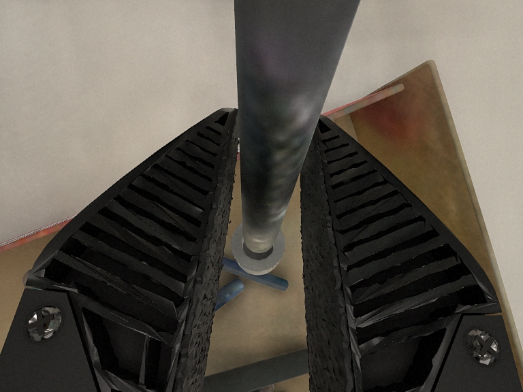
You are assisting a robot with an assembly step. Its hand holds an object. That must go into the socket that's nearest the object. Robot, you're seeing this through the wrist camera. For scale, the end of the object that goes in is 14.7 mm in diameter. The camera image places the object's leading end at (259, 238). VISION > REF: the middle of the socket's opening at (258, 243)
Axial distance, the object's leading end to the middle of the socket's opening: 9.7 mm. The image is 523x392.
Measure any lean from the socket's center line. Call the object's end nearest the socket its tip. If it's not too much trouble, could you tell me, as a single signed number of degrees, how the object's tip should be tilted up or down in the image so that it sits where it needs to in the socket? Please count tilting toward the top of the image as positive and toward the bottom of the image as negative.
+5°
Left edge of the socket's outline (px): (241, 243)
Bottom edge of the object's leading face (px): (259, 253)
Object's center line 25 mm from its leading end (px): (261, 220)
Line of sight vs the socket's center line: 9°
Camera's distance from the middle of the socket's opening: 14.0 cm
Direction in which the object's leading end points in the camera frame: [-0.05, 0.40, 0.91]
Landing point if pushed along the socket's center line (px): (259, 242)
